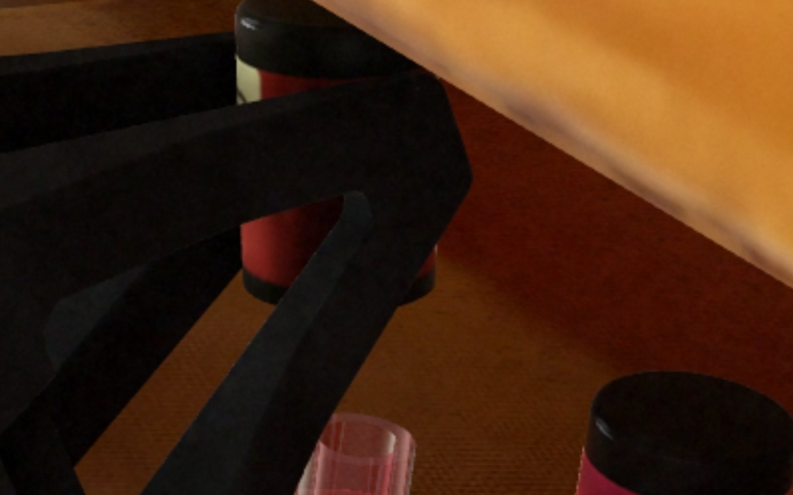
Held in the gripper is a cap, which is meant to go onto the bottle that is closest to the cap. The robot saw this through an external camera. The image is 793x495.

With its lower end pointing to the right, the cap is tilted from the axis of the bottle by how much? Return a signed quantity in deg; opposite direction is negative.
+7

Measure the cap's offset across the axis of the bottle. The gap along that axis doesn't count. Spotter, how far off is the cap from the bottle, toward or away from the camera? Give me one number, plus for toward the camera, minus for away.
-8 mm

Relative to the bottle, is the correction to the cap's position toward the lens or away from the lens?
Toward the lens

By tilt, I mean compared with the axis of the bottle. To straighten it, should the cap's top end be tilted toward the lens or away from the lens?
Toward the lens, 4 degrees.

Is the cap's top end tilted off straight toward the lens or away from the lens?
Away from the lens, 4 degrees.
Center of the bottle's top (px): [358, 439]
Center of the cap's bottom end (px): [339, 280]
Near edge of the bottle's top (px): [355, 465]
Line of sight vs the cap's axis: 71 deg
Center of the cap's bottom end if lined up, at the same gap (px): [374, 314]
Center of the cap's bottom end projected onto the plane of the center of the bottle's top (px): [324, 403]
